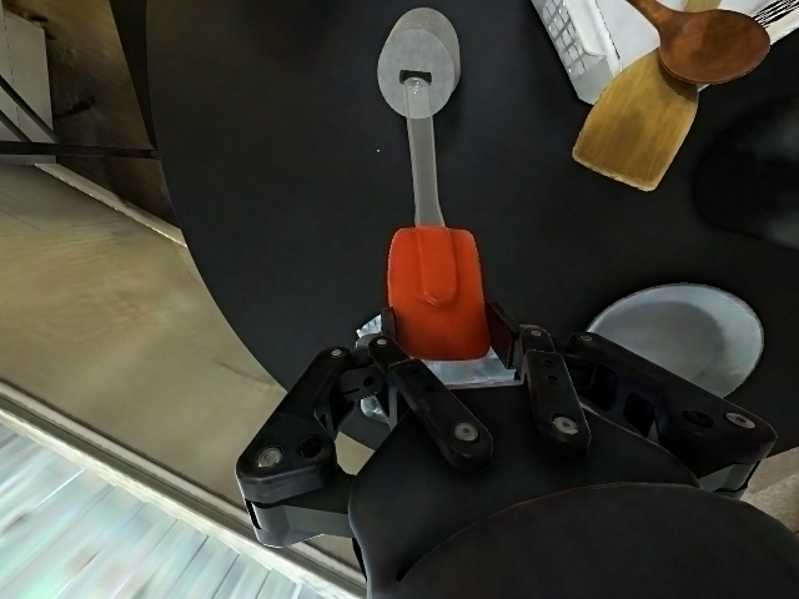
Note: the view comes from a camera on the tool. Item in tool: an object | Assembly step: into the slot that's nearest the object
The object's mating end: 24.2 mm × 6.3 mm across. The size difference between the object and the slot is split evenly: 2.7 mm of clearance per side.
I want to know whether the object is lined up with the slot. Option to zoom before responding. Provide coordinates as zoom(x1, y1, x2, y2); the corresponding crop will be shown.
zoom(350, 50, 480, 180)
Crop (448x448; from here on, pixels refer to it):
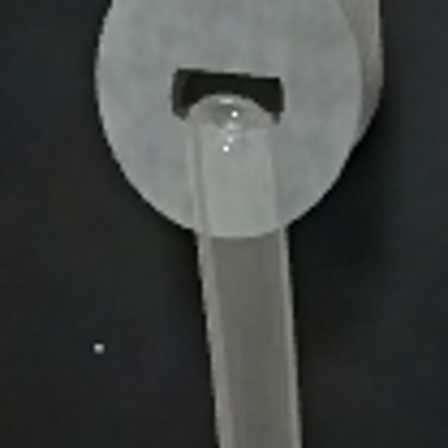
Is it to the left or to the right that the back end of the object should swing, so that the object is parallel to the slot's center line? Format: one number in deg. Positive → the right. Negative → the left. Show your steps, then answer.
Leading end at [226, 102]
50 mm back along its center line: [240, 228]
If it were straight, that would be at [190, 206]
The difference has a component of 54.5 px to the right
At about 4.34 px/mm, that's 54.5 / 4.34 = 12.6 mm
Its back end leans asin(12.6 / 50) = 15° that way, so its leading end points to the left
Final answer: -15
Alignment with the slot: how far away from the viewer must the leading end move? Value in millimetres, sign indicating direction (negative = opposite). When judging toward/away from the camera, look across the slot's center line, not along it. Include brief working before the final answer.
Leading end at [226, 102], slot at [226, 99]
Gap along the axis ≈ 1.5 mm
Pushed straight in, it lands at [227, 99]
Its miss has a component of 0.4 px toward the viewer
Scale that way ≈ 4.35 px/mm
Offset = 0.4 / 4.35 = 0.1 mm
Final answer: 0.1
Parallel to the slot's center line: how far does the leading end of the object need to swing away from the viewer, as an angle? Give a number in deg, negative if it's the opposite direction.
1
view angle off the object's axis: 29 degrees
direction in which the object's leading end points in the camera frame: [-0.05, -0.91, 0.41]
